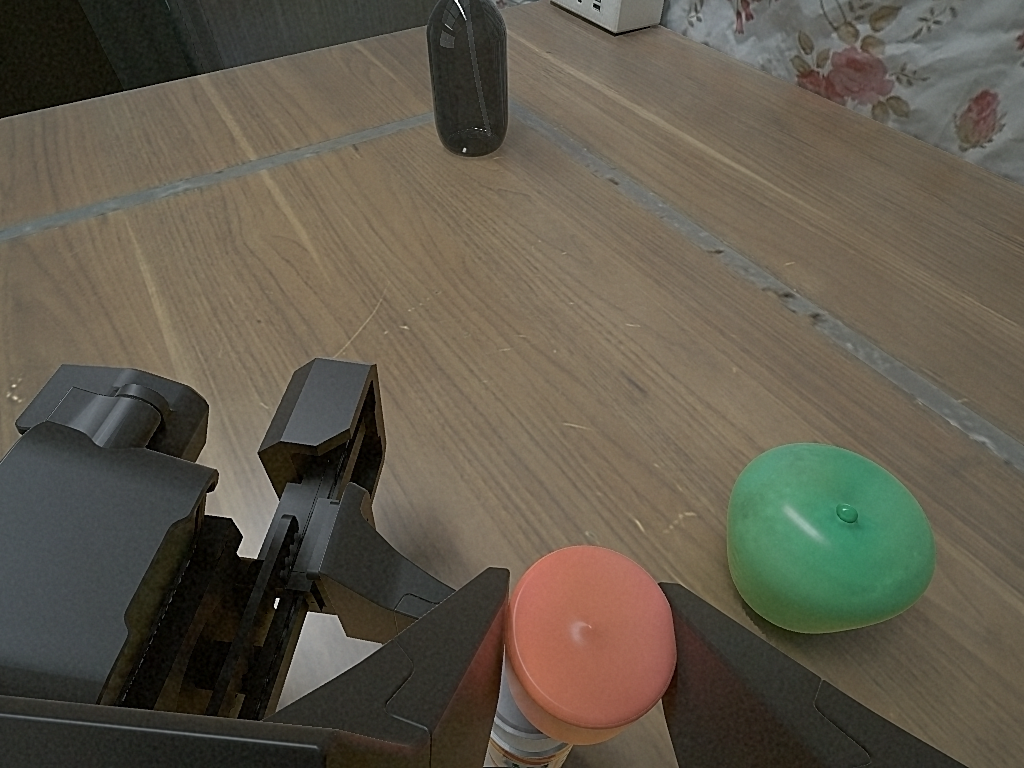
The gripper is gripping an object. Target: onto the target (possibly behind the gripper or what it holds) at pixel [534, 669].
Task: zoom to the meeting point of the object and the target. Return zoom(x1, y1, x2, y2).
zoom(360, 398, 730, 768)
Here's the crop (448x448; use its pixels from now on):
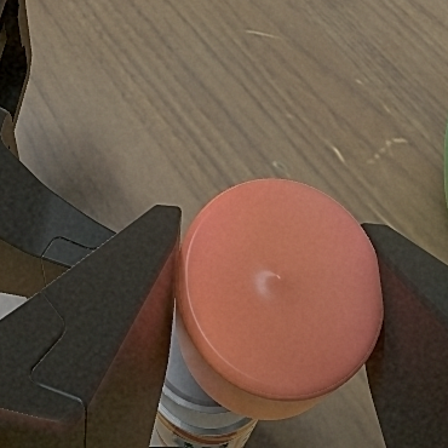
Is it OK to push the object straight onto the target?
No. Tilt the object's top 2.7 degrees toward the top of the picture, pivoting on its bottom. Shift the object 7.7 mm to the left and 0.7 mm toward the top of the picture. Then slide it straight on.
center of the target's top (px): [211, 329]
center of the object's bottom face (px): [262, 317]
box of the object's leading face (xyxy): [175, 228, 349, 420]
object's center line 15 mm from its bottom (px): [272, 295]
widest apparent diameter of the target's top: 160 px
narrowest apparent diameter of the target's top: 144 px
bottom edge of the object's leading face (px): [268, 420]
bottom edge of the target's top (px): [213, 414]
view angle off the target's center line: 12.6 degrees
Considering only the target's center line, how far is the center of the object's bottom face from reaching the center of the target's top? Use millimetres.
Hard to tell when looking along the axis: probably 6 to 20 mm. A side view would settle it.
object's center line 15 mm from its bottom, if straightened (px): [271, 289]
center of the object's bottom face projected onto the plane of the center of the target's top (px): [256, 333]
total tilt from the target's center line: 2.7 degrees
